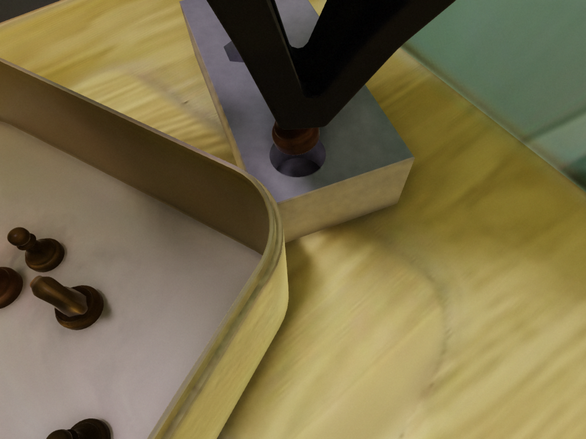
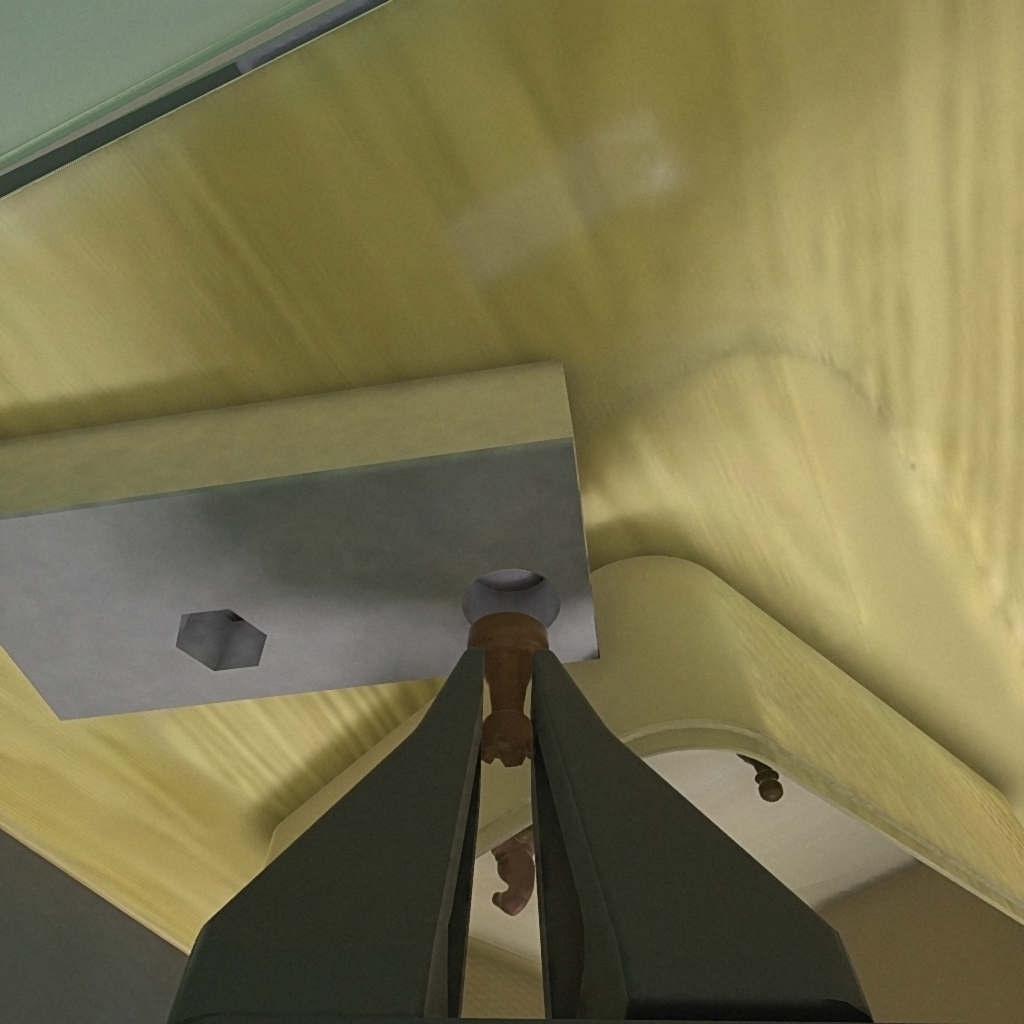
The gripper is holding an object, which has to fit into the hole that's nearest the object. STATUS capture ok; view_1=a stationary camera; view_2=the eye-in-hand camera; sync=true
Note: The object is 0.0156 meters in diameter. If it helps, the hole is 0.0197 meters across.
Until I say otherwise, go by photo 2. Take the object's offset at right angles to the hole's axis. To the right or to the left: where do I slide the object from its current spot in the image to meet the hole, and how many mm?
To the right, 0.8 mm
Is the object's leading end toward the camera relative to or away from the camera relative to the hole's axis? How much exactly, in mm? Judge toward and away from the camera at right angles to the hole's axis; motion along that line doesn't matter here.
0.1 mm toward
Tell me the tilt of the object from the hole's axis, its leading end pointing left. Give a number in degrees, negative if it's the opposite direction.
-1
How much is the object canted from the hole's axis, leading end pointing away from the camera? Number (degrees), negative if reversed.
-9
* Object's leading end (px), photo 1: [296, 137]
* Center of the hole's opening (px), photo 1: [297, 154]
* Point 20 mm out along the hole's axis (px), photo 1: [296, 112]
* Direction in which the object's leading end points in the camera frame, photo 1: [0.19, 0.46, 0.87]
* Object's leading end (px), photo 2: [508, 634]
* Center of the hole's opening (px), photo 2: [511, 605]
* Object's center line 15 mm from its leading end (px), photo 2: [507, 704]
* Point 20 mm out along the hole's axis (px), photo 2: [513, 683]
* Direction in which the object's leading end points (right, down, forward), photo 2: [0.00, -0.72, 0.69]
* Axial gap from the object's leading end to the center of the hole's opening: 8.0 mm
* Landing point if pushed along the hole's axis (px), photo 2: [507, 605]
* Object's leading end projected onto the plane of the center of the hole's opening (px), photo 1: [297, 152]
